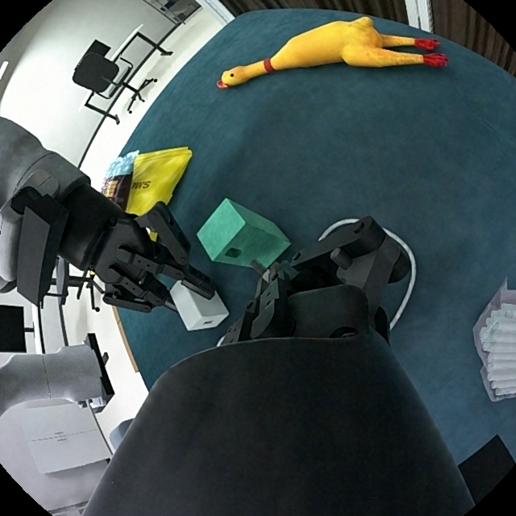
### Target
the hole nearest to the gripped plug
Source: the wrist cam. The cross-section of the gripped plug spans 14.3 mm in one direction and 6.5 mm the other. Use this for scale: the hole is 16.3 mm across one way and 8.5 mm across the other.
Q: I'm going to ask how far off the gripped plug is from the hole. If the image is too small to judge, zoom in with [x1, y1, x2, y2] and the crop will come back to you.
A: [180, 190, 280, 290]
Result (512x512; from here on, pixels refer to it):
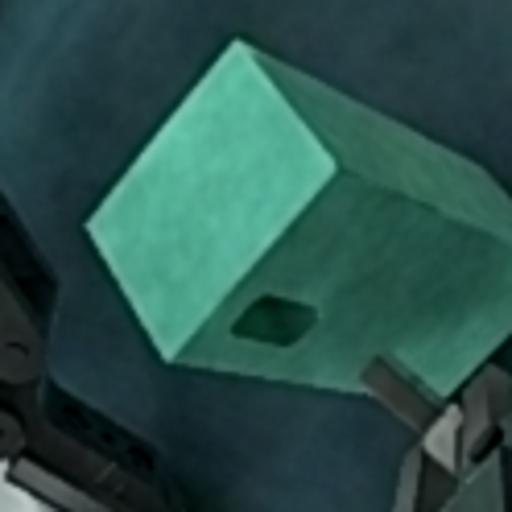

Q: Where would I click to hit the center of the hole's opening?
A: (277, 321)

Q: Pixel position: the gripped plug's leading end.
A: (372, 364)

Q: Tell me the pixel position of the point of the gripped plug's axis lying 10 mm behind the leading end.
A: (426, 411)

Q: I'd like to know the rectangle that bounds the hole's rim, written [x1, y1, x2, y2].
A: [223, 292, 328, 348]

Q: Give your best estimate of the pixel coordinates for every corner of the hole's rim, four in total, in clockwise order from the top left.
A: (260, 292), (328, 309), (292, 348), (223, 334)

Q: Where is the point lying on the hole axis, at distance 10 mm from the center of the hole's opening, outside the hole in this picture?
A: (311, 372)

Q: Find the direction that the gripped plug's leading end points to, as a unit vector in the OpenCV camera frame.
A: [-0.76, -0.65, 0.06]

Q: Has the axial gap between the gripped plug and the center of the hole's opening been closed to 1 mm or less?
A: No

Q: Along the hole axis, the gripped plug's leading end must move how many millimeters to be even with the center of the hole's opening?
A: 14.8 mm

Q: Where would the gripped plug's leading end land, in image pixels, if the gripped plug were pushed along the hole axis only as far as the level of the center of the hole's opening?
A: (318, 290)

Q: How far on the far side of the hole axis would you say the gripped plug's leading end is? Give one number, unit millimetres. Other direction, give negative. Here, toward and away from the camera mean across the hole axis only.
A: -0.6

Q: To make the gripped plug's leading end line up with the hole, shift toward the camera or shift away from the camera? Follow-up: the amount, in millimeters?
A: Away, 0.6 mm

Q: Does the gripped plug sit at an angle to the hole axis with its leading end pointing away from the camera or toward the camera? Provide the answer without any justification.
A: Toward

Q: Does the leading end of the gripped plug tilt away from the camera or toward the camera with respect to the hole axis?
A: Toward

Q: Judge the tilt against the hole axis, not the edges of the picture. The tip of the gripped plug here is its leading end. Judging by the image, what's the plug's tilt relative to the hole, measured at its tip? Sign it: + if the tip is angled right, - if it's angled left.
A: -14°

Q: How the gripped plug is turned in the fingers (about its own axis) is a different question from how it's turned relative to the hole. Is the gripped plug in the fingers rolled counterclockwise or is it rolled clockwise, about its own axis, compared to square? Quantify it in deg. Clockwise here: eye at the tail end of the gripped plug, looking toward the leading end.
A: Clockwise, 8°
